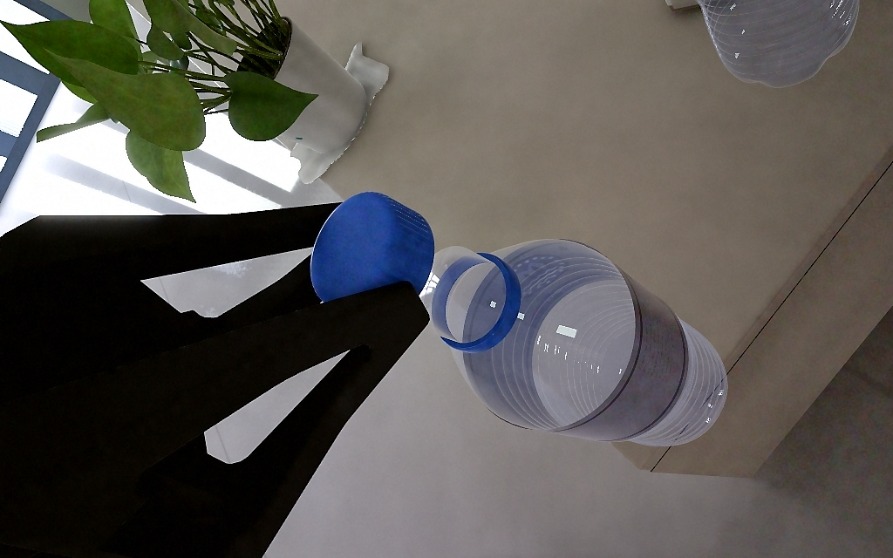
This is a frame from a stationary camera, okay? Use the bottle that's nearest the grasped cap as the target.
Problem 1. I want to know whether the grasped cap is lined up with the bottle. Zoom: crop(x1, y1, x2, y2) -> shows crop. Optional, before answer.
crop(270, 130, 520, 380)
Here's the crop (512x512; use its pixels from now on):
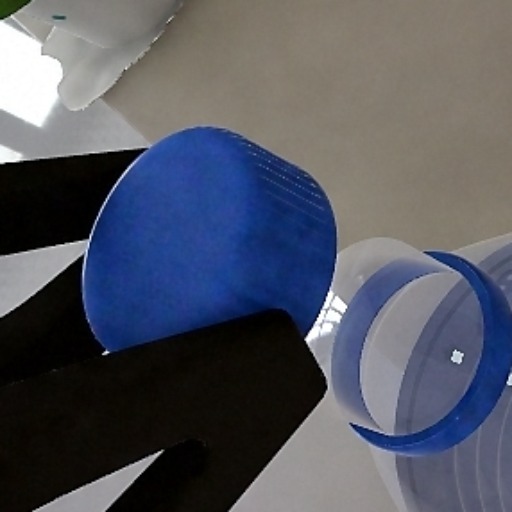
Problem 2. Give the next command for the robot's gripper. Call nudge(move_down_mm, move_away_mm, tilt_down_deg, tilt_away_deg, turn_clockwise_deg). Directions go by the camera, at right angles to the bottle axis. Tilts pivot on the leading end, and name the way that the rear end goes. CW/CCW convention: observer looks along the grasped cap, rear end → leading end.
nudge(-0.2, 0.1, 2, 1, 0)
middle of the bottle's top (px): (360, 326)
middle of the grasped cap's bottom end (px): (241, 277)
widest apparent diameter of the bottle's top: 190 px
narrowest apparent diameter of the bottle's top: 138 px
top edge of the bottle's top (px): (398, 239)
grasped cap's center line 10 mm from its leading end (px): (181, 247)
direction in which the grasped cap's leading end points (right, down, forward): [0.61, 0.32, 0.73]
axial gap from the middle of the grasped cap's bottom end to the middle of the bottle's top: 22.6 mm
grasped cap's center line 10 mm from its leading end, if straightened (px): (179, 250)
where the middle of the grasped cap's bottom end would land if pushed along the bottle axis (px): (360, 328)
